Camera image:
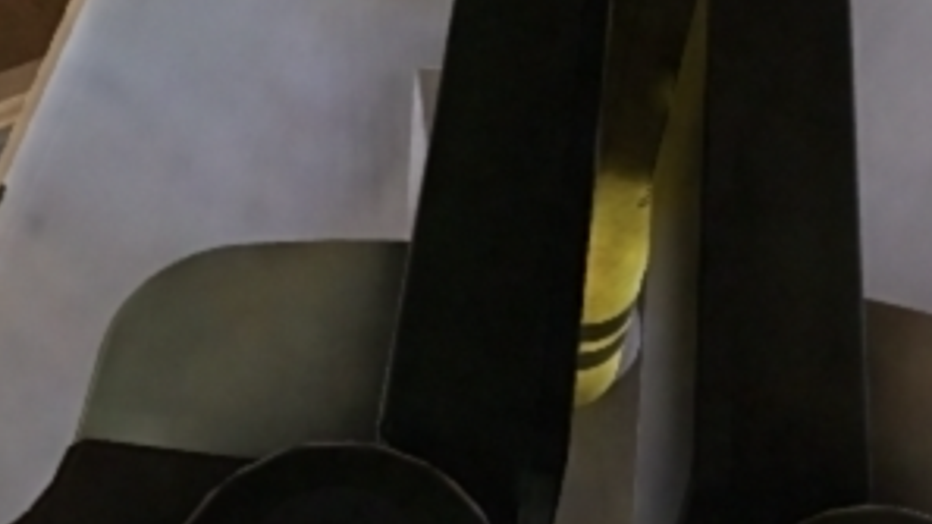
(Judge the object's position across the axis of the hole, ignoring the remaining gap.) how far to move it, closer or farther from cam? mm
farther, 3.2 mm

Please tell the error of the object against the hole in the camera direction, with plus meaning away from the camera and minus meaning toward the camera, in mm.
-3.2 mm

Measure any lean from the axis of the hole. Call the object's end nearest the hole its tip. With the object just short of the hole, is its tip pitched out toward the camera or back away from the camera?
Out toward the camera

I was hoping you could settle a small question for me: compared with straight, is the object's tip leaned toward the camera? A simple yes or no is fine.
Yes
